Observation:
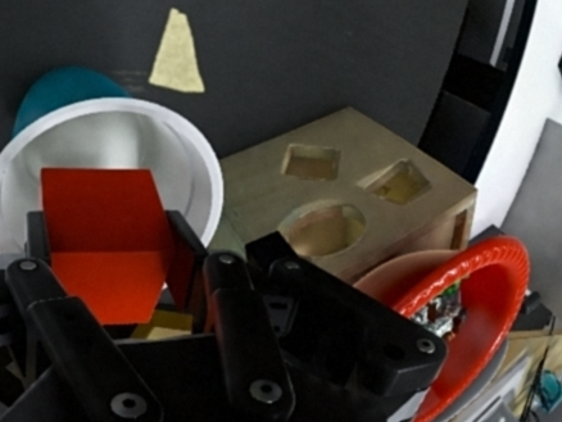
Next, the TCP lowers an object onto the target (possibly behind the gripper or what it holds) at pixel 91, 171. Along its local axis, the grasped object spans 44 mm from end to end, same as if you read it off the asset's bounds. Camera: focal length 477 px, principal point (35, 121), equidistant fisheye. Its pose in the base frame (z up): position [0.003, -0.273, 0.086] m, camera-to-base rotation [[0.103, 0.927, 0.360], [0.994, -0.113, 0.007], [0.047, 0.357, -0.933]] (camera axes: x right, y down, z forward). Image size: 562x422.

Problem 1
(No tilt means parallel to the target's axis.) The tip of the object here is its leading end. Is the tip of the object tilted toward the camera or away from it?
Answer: toward

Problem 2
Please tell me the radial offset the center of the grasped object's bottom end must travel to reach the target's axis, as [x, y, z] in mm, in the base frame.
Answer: [-0.6, 5.6, 0.0]

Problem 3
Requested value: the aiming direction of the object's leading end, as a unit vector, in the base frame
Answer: [-0.21, 0.04, -0.98]

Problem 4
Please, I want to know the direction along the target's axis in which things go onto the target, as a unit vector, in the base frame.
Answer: [0.00, 0.00, -1.00]
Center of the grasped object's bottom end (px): (89, 208)
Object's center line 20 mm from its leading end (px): (95, 243)
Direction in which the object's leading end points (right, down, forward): [-0.03, -0.55, 0.84]
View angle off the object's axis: 44.2 degrees
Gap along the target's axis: 31.4 mm
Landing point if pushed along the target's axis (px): (80, 174)
